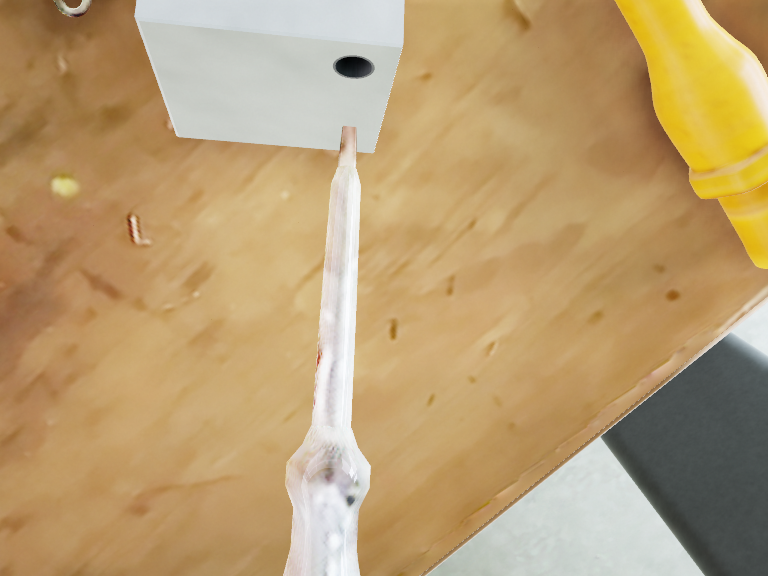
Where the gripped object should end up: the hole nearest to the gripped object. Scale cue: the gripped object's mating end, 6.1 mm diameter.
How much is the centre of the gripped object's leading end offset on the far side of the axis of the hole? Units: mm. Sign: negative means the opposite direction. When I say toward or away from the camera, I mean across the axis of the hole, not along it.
5.5

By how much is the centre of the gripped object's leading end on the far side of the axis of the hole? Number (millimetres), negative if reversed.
5.5

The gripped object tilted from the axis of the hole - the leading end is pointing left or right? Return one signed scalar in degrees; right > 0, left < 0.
1

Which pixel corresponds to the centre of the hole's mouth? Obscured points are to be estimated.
(353, 67)

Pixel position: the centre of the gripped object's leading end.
(349, 126)

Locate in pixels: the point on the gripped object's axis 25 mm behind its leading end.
(341, 256)

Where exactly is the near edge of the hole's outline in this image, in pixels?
(354, 56)

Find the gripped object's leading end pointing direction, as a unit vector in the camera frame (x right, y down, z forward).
[0.04, -0.97, 0.24]

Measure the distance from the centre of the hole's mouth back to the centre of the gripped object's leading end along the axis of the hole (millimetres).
9.0

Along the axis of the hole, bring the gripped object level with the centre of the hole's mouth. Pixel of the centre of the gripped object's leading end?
(351, 83)

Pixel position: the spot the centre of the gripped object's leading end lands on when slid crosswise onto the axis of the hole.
(351, 112)

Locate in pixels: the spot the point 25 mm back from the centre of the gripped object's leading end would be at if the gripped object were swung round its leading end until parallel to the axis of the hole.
(343, 256)
